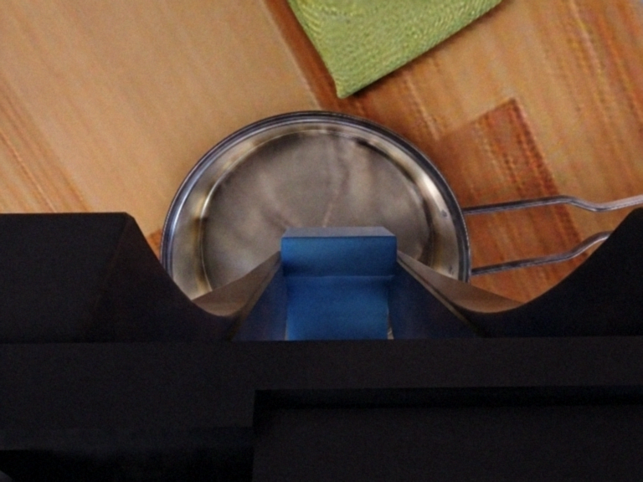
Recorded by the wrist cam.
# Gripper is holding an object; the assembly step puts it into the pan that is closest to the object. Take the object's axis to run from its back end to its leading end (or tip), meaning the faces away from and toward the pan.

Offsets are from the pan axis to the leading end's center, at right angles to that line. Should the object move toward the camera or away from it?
toward
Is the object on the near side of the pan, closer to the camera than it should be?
No
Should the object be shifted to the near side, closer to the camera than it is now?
Yes
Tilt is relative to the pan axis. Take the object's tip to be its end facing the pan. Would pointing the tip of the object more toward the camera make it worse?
No
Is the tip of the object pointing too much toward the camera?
No
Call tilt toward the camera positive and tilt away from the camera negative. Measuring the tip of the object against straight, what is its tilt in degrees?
-5.6°
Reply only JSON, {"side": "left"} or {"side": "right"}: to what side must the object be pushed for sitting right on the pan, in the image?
{"side": "left"}
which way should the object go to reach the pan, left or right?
left
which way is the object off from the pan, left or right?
right
